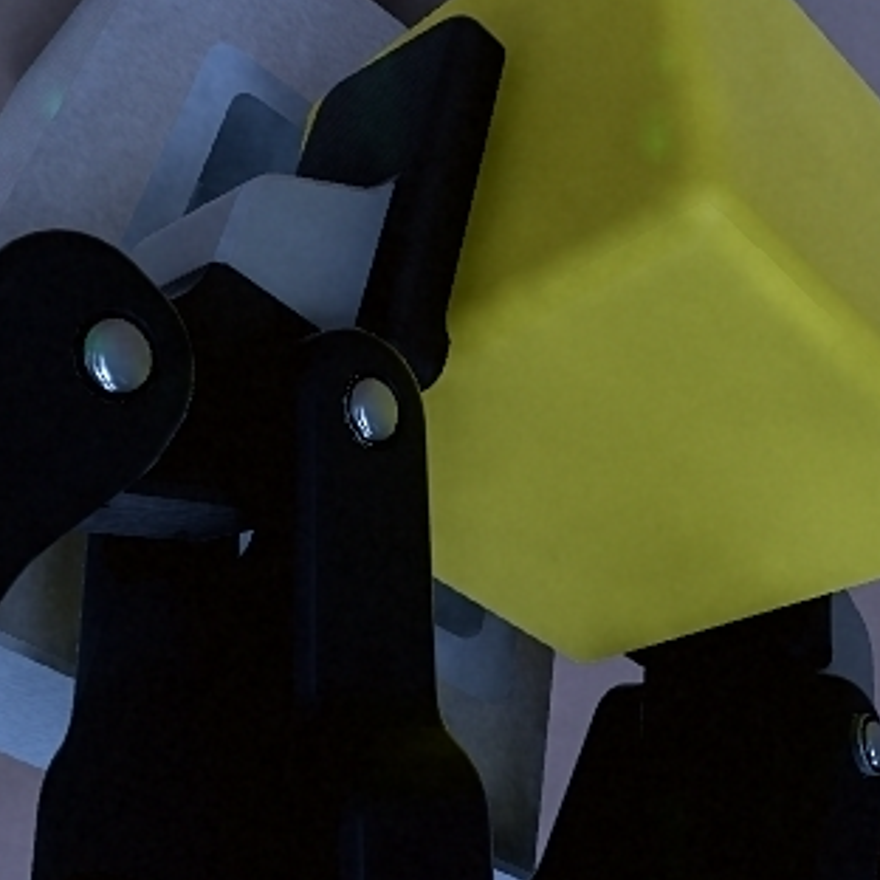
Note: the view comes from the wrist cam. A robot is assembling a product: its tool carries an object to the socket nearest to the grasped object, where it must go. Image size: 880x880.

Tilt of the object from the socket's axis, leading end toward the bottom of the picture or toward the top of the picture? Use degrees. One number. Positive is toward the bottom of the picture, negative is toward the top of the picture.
0
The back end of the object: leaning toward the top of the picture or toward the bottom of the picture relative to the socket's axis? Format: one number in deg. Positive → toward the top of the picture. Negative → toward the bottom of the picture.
0
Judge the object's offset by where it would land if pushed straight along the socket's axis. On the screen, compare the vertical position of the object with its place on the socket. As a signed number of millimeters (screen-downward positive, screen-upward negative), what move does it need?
-6.8 mm
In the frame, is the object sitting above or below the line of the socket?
Below
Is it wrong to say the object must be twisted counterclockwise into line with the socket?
Yes
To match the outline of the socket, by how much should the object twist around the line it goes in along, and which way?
Clockwise, 2°.
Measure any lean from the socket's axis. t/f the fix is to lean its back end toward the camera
true
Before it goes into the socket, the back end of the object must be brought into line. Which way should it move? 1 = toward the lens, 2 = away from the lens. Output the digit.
1
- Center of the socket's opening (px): x=352, y=350
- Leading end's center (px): x=433, y=374
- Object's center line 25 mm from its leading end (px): x=612, y=280
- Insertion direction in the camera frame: [-0.62, 0.43, 0.66]
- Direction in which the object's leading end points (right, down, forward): [-0.69, 0.46, 0.56]
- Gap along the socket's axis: 10.6 mm
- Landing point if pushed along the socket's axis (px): x=375, y=403
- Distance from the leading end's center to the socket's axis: 6.9 mm
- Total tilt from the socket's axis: 8°
